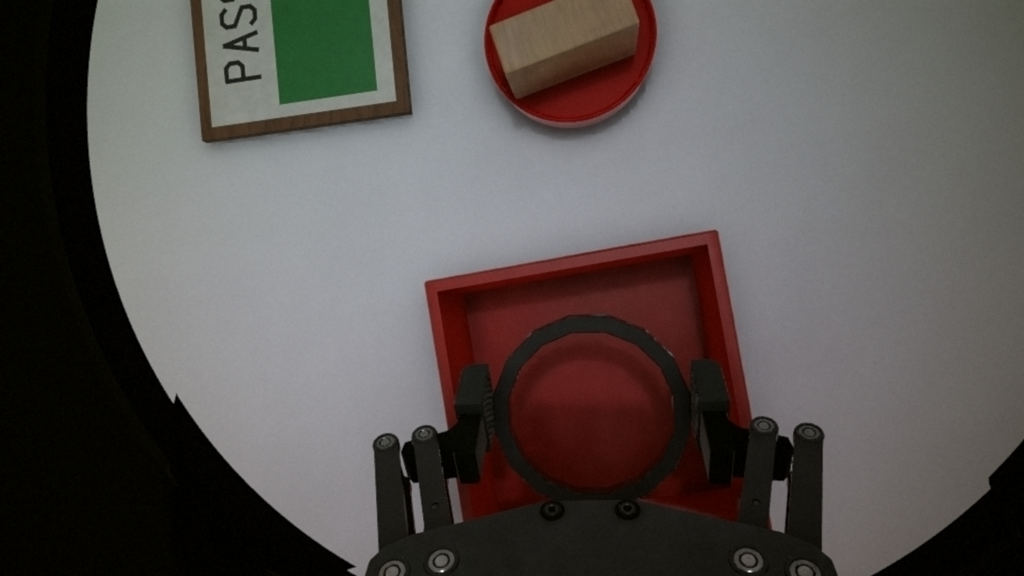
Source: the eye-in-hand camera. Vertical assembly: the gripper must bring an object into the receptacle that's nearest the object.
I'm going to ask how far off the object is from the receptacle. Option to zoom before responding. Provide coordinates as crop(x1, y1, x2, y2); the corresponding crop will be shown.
crop(350, 26, 900, 576)
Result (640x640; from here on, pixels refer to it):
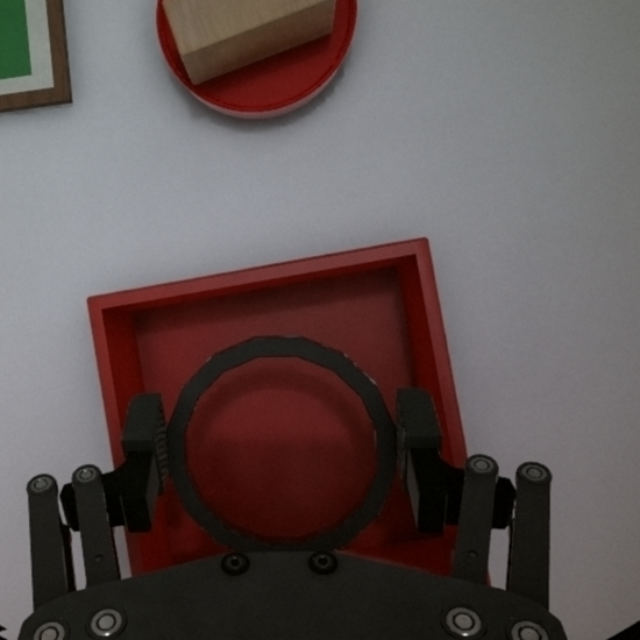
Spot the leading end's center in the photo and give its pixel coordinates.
(279, 445)
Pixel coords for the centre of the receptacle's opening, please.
(281, 440)
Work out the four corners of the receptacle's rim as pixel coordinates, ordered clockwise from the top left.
(99, 307), (416, 252), (476, 581), (150, 621)
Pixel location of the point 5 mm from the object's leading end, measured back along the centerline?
(279, 450)
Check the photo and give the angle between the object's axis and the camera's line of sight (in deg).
15°
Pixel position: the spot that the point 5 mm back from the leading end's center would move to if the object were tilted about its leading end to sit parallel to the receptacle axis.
(279, 448)
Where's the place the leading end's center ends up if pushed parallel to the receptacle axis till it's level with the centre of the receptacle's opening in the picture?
(280, 441)
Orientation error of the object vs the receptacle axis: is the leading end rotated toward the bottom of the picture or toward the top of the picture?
up
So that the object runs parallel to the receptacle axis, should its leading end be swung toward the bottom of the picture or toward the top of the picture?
down
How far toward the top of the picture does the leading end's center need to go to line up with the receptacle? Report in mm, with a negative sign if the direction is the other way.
0.3
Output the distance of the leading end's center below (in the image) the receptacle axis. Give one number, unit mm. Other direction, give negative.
0.3
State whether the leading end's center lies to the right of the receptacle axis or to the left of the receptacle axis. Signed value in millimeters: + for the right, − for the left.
-0.3
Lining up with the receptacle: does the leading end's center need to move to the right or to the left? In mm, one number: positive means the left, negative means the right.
-0.3
